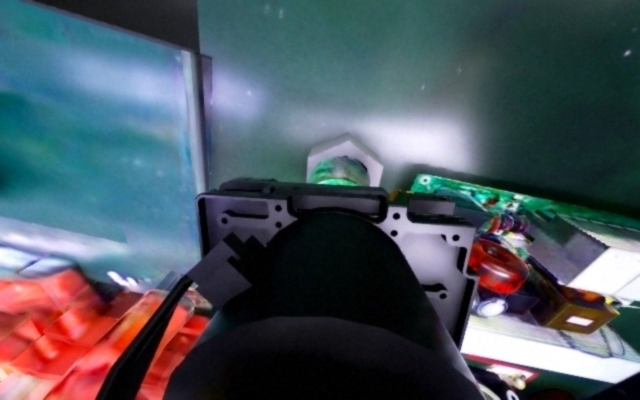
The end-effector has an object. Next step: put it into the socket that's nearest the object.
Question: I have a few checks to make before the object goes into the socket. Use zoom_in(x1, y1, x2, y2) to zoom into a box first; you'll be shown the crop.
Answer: zoom_in(280, 100, 410, 230)
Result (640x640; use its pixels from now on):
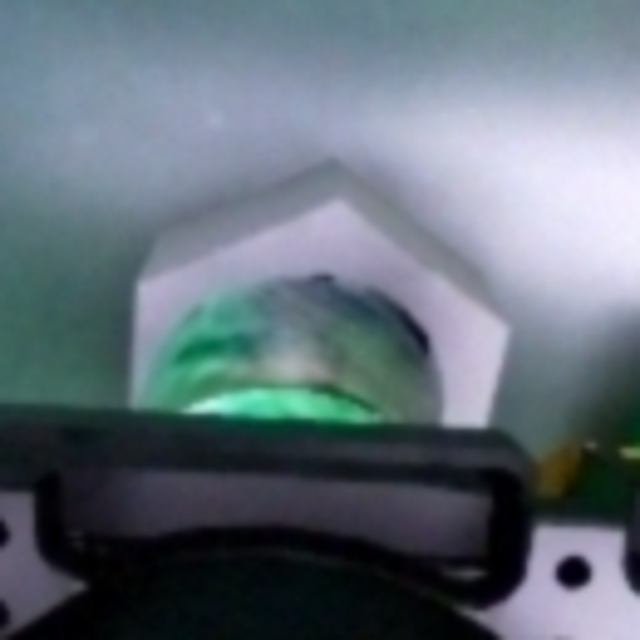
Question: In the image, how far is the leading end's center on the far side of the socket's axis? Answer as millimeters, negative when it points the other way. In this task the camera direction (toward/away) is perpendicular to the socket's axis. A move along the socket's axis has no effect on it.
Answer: -8.4
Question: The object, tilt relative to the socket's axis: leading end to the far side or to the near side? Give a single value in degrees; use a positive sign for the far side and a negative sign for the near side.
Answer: -1.0
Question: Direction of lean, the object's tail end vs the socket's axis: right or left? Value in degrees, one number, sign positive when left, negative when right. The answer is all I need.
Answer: 1.1
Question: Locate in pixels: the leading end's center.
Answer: (288, 417)
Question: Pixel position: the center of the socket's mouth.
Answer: (307, 406)
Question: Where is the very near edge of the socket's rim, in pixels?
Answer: (308, 273)
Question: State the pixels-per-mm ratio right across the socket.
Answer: 4.6
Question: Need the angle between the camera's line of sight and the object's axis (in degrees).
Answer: 24.9 degrees
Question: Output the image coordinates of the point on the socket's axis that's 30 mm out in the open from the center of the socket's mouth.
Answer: (308, 467)
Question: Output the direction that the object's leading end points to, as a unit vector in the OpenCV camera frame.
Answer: [0.11, -0.48, 0.87]
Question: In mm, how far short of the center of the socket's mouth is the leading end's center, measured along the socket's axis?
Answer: Unclear from this far: about 7 to 31 mm. A closer look would help.
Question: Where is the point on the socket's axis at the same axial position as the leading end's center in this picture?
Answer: (308, 456)
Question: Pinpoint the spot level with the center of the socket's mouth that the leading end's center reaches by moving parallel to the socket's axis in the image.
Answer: (289, 370)
